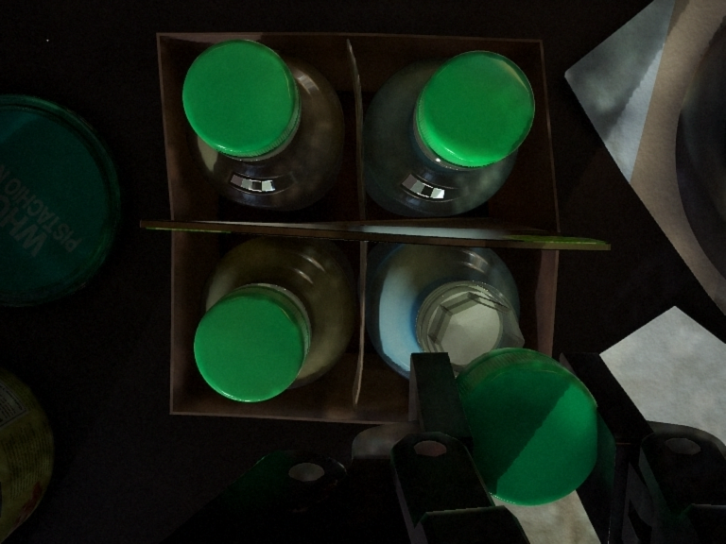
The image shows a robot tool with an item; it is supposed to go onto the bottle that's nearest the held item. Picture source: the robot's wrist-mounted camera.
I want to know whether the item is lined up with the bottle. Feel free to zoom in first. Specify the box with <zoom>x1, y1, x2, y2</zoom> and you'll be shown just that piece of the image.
<zoom>370, 240, 630, 500</zoom>
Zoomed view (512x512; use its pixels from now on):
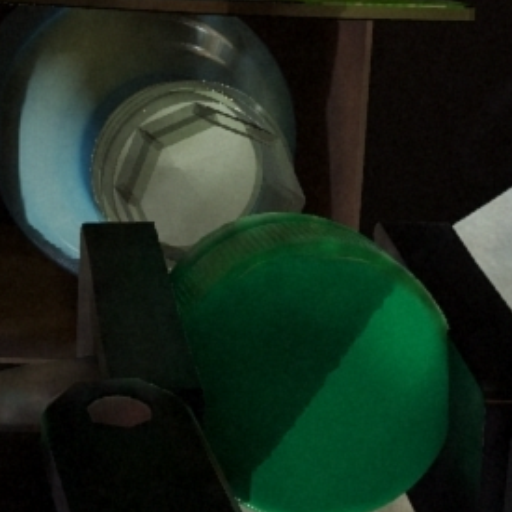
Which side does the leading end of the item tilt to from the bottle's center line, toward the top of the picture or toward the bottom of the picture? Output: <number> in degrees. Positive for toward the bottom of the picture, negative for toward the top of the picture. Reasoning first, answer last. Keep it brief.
Leading end at [277, 339]
10 mm back along its center line: [298, 363]
If it were straight, that would be at [299, 364]
The difference has a component of 1.2 px toward the top of the picture
At about 10.81 px/mm, that's 1.2 / 10.81 = 0.1 mm
Its tail end leans asin(0.1 / 10) = 1° that way, so its leading end points toward the bottom of the picture
Answer: 1
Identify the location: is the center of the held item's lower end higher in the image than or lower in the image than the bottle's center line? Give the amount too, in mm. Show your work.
Leading end at [277, 339], bottle at [216, 201]
Gap along the axis ≈ 33.0 mm
Pushed straight on, it lands at [219, 274]
Its miss has a component of 73.1 px toward the bottom of the picture
Scale that way ≈ 8.48 px/mm
Offset = 73.1 / 8.48 = 8.6 mm
Answer: 8.6 mm lower
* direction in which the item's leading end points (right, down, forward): [-0.02, -0.05, 1.00]
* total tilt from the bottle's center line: 1°
